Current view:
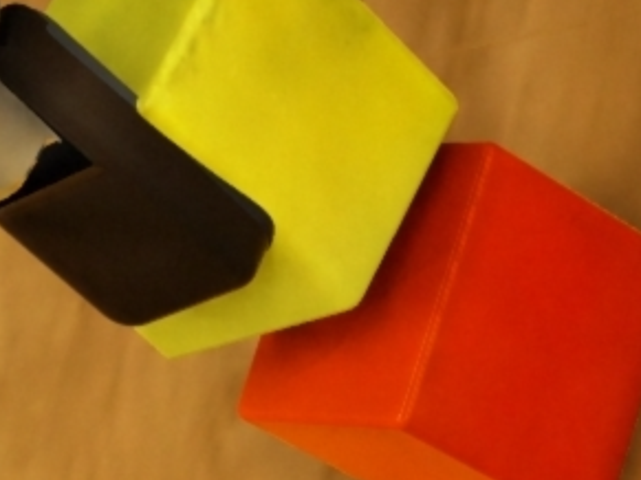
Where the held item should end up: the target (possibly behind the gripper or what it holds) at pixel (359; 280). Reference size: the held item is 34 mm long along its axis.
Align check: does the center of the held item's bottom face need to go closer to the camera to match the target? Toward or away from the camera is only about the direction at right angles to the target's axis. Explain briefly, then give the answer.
Leading end at [314, 232], target at [359, 280]
Gap along the axis ≈ 6.3 mm
Pushed straight on, it lands at [354, 255]
Its miss has a component of 15.8 px farther from the camera
Scale that way ≈ 5.66 px/mm
Offset = 15.8 / 5.66 = 2.8 mm
Answer: Yes

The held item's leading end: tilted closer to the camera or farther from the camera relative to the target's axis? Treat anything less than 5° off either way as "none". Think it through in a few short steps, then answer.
If it were straight, the held item would be seen about 53° from end-on
It's seen about 60° from end-on
Its rear end leans 60 - 53 = 7° farther from the camera, so its leading end points closer to the camera
Answer: Closer

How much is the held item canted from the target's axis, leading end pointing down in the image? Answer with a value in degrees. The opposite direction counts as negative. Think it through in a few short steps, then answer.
Leading end at [314, 232]
30 mm back along its center line: [130, 54]
If it were straight, that would be at [106, 115]
The difference has a component of 64.7 px up in the image
At about 9.83 px/mm, that's 64.7 / 9.83 = 6.6 mm
Its rear end leans asin(6.6 / 30) = 13° that way, so its leading end points down in the image
Answer: 13
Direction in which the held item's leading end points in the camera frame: [0.60, 0.59, 0.54]
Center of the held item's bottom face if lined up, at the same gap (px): [318, 257]
